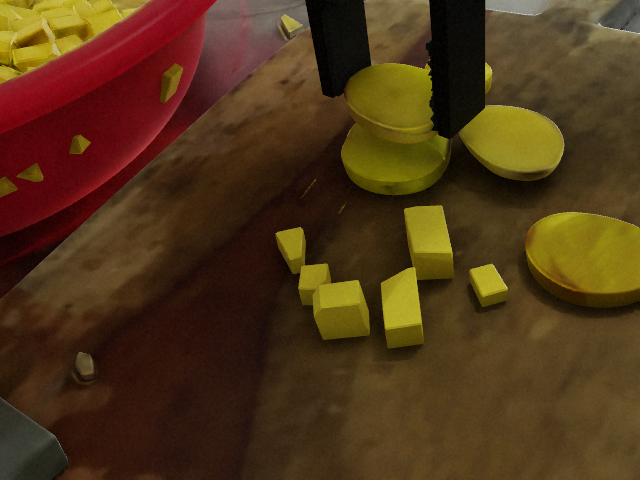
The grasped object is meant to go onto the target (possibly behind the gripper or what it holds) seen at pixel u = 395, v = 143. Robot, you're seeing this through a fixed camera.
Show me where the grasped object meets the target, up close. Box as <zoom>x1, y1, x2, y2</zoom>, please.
<zoom>280, 10, 540, 270</zoom>
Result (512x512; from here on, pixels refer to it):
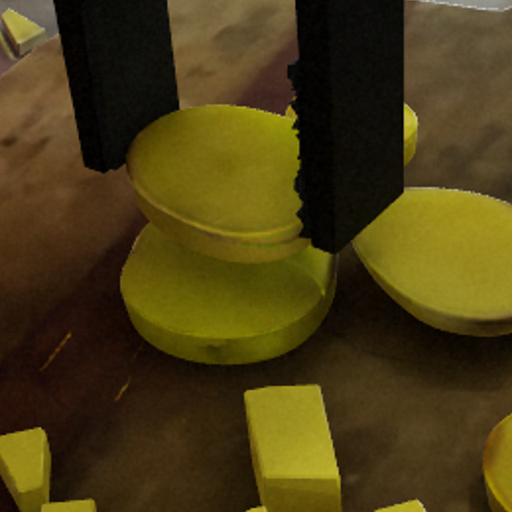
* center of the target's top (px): (227, 262)
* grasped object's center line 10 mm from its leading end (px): (229, 165)
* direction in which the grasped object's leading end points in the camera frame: [0.19, 0.68, 0.71]
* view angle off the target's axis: 53.3°
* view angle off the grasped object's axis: 51.6°
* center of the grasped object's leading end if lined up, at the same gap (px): (221, 209)
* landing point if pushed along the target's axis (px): (240, 251)
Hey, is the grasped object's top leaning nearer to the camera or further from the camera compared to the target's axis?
nearer
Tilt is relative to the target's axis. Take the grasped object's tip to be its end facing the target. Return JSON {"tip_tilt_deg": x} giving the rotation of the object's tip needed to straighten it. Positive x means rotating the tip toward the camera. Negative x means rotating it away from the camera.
{"tip_tilt_deg": 3.6}
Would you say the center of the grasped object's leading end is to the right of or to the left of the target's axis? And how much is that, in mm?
right, 3.5 mm
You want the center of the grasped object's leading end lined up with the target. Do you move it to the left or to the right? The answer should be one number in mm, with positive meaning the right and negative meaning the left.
-3.5
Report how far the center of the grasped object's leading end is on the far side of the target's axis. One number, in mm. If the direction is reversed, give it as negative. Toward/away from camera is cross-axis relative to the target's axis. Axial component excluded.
3.9
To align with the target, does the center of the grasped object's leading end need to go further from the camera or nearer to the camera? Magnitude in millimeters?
nearer, 3.9 mm
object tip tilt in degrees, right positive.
2.5
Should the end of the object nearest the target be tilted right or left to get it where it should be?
left
